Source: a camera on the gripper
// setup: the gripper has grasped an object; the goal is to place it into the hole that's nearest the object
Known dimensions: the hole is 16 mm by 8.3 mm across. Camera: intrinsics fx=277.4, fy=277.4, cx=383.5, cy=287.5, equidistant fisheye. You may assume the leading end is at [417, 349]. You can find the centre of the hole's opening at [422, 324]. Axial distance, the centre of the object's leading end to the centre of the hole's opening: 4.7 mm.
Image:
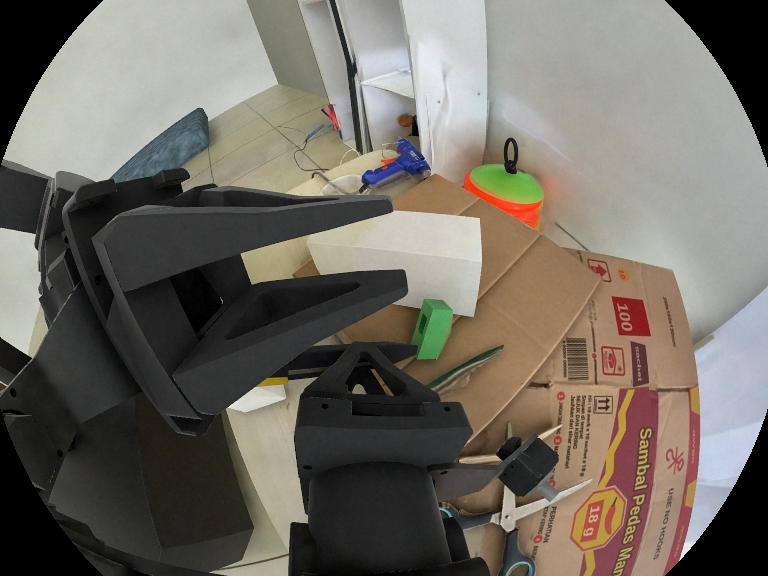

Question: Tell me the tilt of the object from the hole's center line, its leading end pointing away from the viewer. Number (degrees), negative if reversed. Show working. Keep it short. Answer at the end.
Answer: If it were straight, the object would be seen about 63° from end-on
It's seen about 60° from end-on
Its tail end leans 63 - 60 = 3° toward the viewer, so its leading end points away from the viewer
Answer: 3

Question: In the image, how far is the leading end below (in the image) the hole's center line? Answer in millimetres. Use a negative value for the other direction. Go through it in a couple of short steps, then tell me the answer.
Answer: Leading end at [417, 349], hole at [422, 324]
Gap along the axis ≈ 4.7 mm
Pushed straight in, it lands at [422, 349]
Its miss has a component of 25.4 px toward the bottom of the picture
Scale that way ≈ 1.26 px/mm
Offset = 25.4 / 1.26 = 20.2 mm
Answer: 20.2

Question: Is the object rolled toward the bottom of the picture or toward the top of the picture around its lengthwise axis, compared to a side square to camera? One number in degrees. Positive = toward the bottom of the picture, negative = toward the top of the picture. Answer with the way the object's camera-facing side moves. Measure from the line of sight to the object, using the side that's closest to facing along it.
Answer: 34

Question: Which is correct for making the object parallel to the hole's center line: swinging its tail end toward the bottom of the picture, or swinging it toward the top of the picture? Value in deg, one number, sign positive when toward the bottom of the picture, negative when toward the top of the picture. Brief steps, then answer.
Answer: Leading end at [417, 349]
50 mm back along its center line: [356, 357]
If it were straight, that would be at [354, 349]
The difference has a component of 7.8 px toward the bottom of the picture
At about 1.38 px/mm, that's 7.8 / 1.38 = 5.7 mm
Its tail end leans asin(5.7 / 50) = 7° that way, so its leading end points toward the top of the picture
Answer: -7
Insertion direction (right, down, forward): [0.94, 0.08, 0.33]
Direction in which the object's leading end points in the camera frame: [0.91, -0.02, 0.40]
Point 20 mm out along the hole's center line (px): [399, 323]
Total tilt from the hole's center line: 7°
